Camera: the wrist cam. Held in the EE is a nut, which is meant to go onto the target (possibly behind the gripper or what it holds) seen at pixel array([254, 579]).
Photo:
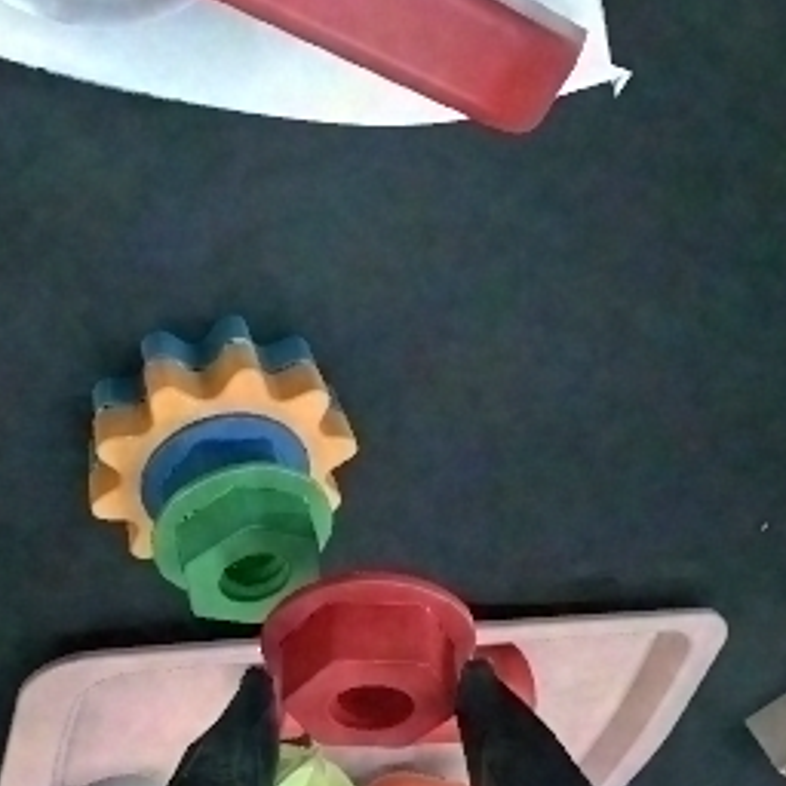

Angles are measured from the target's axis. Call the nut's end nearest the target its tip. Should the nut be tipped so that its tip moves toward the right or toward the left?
Its tip should move toward the left.

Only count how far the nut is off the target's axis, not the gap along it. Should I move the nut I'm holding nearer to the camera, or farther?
I should move it farther.

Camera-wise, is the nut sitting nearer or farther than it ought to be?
nearer

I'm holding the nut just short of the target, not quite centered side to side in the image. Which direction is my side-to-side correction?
Leftward.
